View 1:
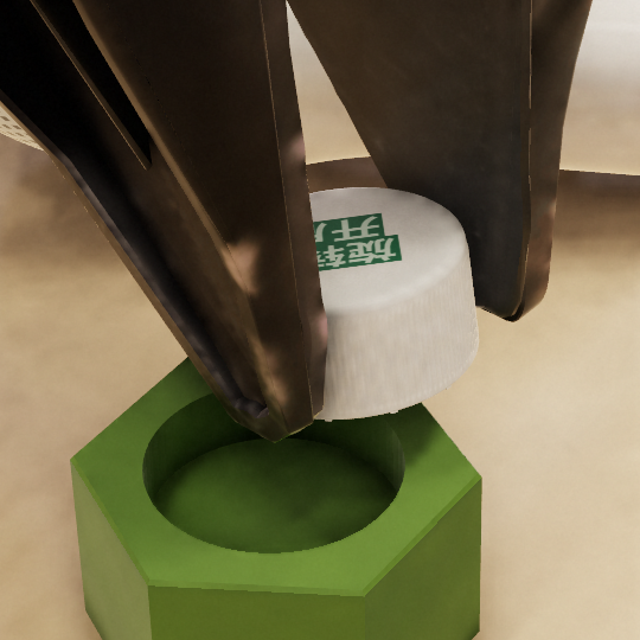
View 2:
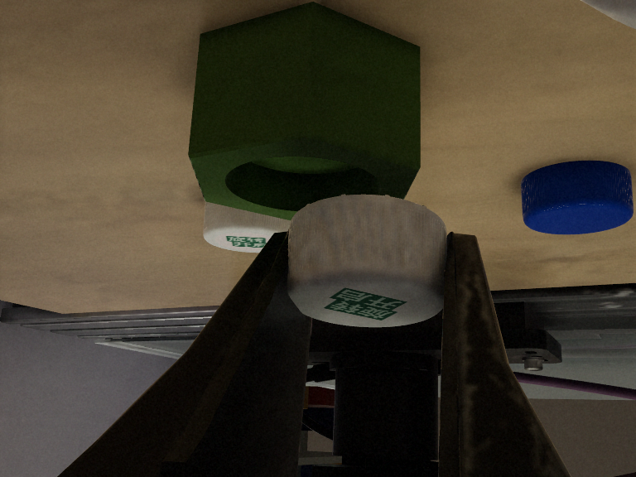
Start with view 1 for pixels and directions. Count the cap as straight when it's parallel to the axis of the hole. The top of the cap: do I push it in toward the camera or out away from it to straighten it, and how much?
In toward the camera, 7.1 degrees
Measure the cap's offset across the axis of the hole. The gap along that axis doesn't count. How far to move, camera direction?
8.9 mm toward the camera.
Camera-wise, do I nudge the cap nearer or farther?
nearer
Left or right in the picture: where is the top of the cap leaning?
Left
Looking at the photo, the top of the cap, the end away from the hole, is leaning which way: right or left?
left
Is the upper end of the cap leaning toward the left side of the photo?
Yes
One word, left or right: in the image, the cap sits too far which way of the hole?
right
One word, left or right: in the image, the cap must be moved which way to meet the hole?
left
